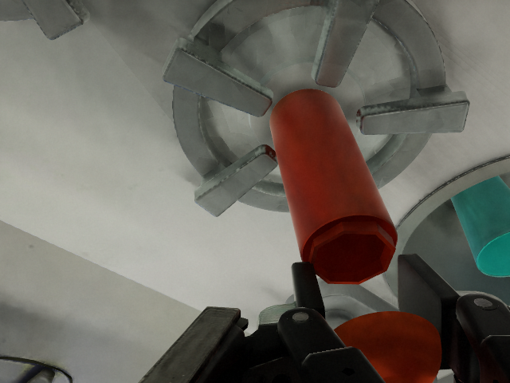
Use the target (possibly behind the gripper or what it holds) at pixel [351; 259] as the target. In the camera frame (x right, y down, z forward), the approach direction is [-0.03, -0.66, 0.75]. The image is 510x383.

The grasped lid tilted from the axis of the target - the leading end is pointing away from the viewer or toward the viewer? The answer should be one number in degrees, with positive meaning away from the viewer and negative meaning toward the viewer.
7

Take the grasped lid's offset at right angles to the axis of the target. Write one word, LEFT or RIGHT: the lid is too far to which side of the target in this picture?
RIGHT

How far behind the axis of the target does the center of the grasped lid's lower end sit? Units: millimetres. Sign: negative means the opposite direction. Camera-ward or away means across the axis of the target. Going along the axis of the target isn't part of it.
2.9

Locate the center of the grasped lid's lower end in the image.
(378, 349)

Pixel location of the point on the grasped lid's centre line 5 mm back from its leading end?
(382, 365)

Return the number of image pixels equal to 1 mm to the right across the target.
3.0

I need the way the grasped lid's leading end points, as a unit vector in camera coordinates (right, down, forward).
[-0.01, -0.57, 0.82]

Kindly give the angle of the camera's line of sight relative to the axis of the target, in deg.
51

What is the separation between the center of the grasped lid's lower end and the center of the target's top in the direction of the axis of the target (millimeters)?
32.1

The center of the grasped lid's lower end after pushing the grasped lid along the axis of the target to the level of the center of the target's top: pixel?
(356, 263)
